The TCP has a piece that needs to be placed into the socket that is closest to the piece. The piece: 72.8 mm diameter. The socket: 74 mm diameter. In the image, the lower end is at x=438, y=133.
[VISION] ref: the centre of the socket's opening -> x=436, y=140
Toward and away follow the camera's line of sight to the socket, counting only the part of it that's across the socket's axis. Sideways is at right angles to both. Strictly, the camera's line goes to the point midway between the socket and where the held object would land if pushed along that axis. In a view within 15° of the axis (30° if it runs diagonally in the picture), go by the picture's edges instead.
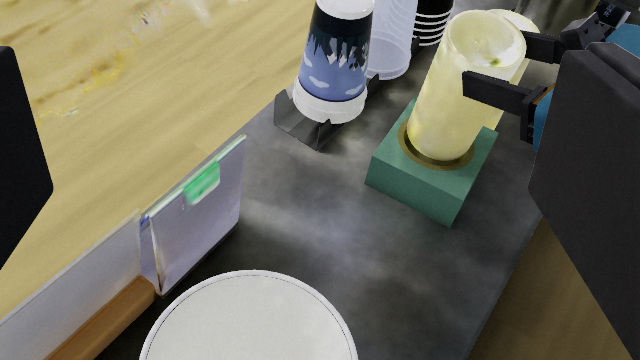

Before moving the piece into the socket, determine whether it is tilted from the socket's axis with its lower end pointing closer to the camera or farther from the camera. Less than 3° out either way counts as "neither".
Farther
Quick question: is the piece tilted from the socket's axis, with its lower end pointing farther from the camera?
Yes
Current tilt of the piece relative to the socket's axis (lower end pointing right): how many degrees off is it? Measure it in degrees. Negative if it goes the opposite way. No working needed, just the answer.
-3
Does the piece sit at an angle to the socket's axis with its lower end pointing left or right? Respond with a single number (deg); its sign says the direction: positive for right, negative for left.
-3
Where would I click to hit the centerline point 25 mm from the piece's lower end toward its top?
x=445, y=120
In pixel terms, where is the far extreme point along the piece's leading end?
x=448, y=111
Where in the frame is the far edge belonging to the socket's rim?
x=444, y=120
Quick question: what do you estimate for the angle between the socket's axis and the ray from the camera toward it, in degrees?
46
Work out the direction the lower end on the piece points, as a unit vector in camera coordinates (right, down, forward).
[-0.11, 0.51, 0.86]
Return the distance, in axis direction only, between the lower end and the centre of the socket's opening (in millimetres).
13
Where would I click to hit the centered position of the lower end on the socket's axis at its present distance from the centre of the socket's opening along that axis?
x=439, y=133
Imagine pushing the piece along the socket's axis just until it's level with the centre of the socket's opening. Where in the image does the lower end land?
x=435, y=141
